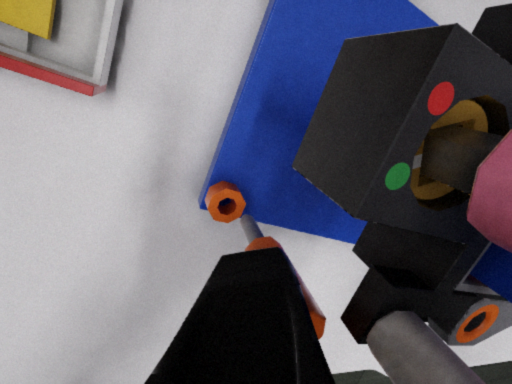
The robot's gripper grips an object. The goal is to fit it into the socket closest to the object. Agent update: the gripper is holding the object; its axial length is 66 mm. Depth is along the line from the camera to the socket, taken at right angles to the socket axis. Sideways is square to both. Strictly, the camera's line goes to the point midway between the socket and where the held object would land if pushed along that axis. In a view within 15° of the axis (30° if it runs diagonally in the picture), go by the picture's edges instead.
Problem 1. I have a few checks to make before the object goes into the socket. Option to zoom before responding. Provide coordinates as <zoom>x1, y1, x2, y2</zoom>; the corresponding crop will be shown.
<zoom>210, 160, 320, 270</zoom>
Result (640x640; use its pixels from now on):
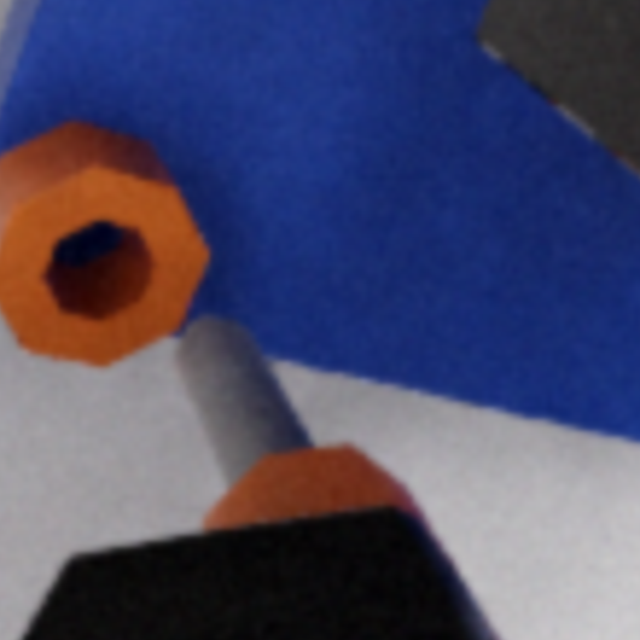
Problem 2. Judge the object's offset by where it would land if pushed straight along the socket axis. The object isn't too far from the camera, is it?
No, it isn't.
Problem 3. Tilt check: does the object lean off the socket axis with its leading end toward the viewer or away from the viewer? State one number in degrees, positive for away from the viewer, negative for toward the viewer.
+1
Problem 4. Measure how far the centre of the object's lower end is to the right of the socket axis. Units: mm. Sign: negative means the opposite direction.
+5.8
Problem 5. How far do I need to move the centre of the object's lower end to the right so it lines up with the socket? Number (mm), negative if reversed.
-5.8
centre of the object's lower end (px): [203, 333]
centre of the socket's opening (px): [99, 270]
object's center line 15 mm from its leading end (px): [251, 430]
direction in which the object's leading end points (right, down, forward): [-0.27, -0.39, 0.88]
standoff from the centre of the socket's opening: 21.6 mm
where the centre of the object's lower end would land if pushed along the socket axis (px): [145, 223]
